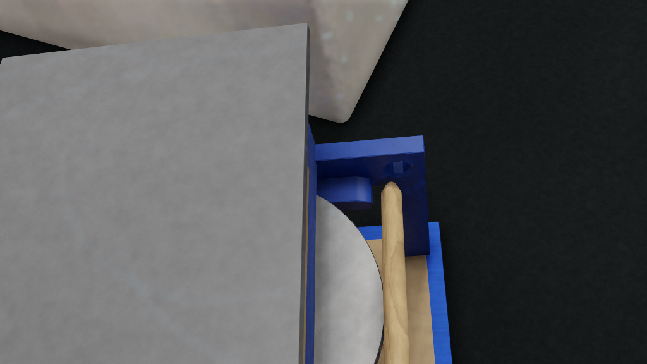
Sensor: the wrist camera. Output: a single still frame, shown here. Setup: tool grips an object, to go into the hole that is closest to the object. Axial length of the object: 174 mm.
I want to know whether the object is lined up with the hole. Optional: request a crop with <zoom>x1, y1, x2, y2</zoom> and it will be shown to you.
<zoom>320, 150, 440, 270</zoom>
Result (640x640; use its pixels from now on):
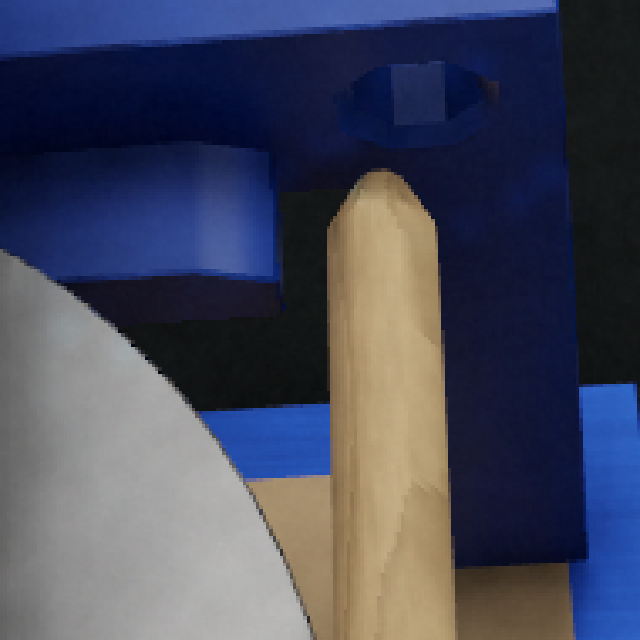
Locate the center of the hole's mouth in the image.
[417, 105]
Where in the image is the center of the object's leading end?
[380, 183]
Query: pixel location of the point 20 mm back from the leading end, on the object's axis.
[387, 384]
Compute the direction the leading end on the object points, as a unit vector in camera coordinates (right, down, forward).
[0.05, -0.72, 0.69]
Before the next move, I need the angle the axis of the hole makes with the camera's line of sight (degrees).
59.3
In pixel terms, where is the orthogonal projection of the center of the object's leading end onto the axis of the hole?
[419, 135]
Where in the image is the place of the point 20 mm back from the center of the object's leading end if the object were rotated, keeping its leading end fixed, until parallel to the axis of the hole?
[393, 422]
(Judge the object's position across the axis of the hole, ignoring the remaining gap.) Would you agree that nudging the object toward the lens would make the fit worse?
No
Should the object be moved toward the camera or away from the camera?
toward the camera
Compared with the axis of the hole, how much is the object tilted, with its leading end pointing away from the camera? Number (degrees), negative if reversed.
14.4
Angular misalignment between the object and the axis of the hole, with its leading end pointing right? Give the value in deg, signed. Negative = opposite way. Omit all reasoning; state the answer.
0.8
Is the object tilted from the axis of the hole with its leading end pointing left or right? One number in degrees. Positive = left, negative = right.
-0.8
